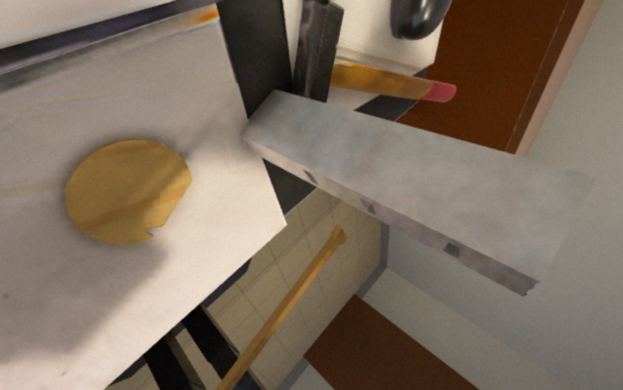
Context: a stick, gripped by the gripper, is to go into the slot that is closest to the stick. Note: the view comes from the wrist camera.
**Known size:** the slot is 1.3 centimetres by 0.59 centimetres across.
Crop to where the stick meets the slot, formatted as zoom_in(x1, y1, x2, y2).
zoom_in(250, 180, 420, 350)
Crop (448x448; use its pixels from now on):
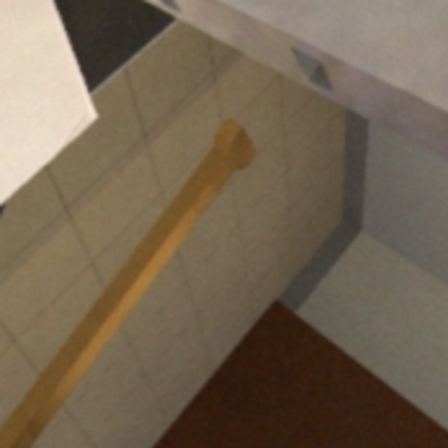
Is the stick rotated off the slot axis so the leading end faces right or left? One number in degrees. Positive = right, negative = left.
+1
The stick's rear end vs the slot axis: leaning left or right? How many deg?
1 degree left
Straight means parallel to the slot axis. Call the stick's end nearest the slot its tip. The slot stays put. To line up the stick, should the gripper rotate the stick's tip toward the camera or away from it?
Rotate the tip 4° toward the camera.
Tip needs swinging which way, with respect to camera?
Toward the camera.
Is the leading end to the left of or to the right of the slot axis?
left
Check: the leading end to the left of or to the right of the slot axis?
left
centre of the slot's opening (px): [313, 70]
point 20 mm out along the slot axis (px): [243, 170]
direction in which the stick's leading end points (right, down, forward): [0.61, -0.75, 0.24]
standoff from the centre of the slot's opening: 15 mm
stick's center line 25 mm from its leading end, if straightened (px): [149, 266]
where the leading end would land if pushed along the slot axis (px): [297, 58]
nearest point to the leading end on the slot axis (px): [259, 147]
